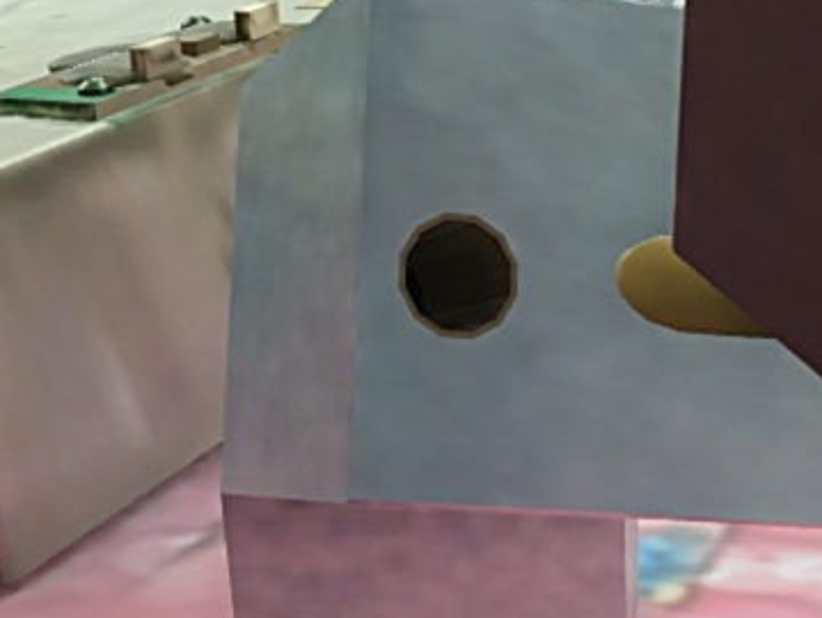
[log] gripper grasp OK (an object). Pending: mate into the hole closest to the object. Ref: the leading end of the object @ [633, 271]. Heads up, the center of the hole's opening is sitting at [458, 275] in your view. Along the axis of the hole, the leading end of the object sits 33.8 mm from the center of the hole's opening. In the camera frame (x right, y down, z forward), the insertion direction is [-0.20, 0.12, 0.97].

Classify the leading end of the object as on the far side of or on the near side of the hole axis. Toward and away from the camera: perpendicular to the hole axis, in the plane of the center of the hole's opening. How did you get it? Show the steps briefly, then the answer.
Leading end at [633, 271], hole at [458, 275]
Gap along the axis ≈ 33.8 mm
Pushed straight in, it lands at [415, 324]
Its miss has a component of 54.6 px to the near side
Scale that way ≈ 12.68 px/mm
Offset = 54.6 / 12.68 = 4.3 mm
Answer: Near side
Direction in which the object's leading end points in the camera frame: [-0.25, -0.12, 0.96]
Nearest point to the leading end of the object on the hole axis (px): [690, 205]
